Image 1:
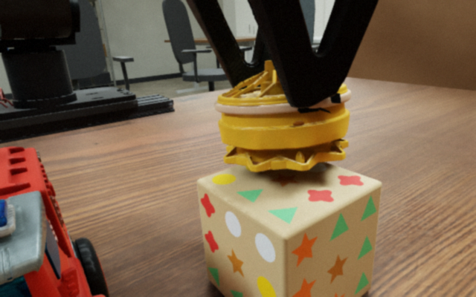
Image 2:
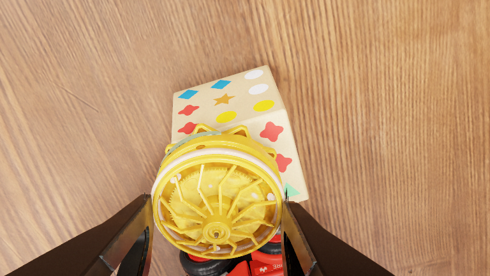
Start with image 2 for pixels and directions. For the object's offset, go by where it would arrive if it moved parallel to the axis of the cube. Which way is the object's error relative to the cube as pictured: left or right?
Left
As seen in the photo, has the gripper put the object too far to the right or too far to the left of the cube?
It has put it too far to the left.
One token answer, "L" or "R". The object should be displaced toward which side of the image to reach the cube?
R
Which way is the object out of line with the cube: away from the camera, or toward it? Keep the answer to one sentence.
It is out of line toward the camera.
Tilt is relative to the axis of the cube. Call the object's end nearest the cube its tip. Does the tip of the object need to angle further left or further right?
Further left
